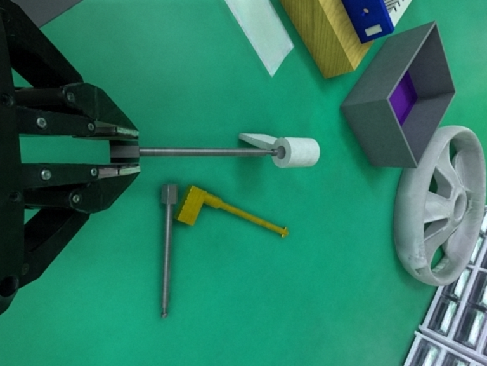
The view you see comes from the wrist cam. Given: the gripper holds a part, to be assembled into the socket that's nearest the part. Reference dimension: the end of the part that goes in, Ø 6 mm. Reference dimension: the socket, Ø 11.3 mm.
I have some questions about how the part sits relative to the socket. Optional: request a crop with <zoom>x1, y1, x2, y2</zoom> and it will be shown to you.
<zoom>230, 90, 330, 190</zoom>
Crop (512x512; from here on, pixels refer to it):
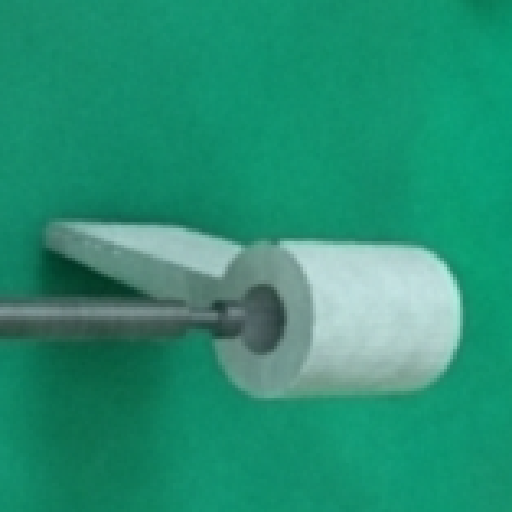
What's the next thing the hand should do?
Swing the part's back end 7.1° to the near side, pivoting on its leading end. Then slide it straight in.
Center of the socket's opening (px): [261, 319]
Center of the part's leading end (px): [237, 319]
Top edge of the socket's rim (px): [261, 283]
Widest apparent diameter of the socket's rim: 73 px
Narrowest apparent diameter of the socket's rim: 48 px
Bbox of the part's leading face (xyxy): [226, 299, 248, 339]
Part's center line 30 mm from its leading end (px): [61, 318]
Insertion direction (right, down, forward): [0.83, -0.06, 0.55]
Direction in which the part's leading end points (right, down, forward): [0.89, -0.05, 0.45]
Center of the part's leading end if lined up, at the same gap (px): [230, 319]
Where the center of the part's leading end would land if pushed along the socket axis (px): [268, 319]
